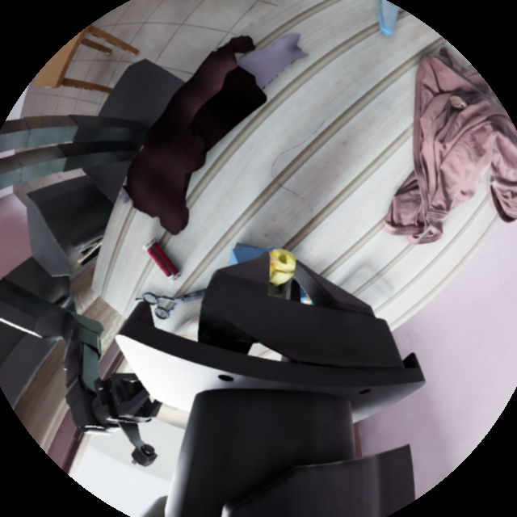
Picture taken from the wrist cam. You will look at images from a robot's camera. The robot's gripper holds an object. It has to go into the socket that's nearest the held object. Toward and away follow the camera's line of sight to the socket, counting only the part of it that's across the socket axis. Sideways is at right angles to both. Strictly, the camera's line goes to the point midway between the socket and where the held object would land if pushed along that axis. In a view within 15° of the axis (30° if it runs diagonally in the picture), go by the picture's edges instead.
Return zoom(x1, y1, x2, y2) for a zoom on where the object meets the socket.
zoom(220, 220, 320, 320)
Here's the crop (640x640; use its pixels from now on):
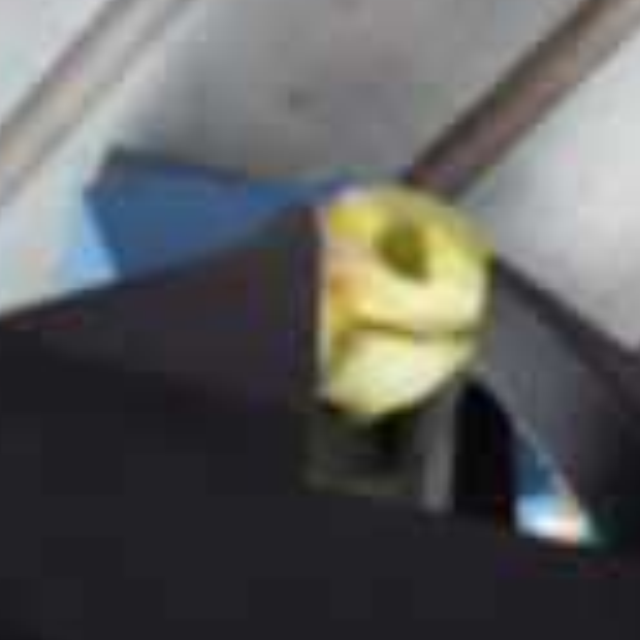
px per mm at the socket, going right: 8.3
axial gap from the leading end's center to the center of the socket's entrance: 3 mm
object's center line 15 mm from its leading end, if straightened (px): (386, 294)
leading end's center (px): (338, 379)
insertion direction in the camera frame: [-0.30, 0.70, 0.65]
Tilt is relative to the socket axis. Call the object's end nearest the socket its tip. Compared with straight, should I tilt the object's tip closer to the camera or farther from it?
Closer to the camera.
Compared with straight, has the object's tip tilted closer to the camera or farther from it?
Farther from the camera.
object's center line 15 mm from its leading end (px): (385, 299)
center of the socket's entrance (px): (327, 389)
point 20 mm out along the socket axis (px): (389, 275)
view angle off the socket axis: 45°
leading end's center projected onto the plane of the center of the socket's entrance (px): (330, 393)
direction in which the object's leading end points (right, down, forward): [-0.29, 0.66, 0.70]
